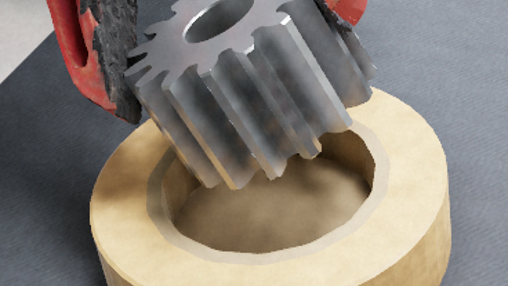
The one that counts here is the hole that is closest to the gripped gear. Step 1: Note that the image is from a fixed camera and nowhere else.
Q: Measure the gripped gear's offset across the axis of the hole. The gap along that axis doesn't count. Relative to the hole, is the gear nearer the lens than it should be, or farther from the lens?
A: Farther
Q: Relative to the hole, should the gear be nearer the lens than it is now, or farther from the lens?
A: Nearer
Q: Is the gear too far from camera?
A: Yes
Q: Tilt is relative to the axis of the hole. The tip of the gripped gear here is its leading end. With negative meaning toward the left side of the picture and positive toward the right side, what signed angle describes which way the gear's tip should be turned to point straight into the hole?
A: -21°
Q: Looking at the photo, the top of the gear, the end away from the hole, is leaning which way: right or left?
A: left
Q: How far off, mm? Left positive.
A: -5 mm
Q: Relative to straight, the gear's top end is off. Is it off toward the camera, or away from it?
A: away
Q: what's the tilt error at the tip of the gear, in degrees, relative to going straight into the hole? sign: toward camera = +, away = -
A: +9°
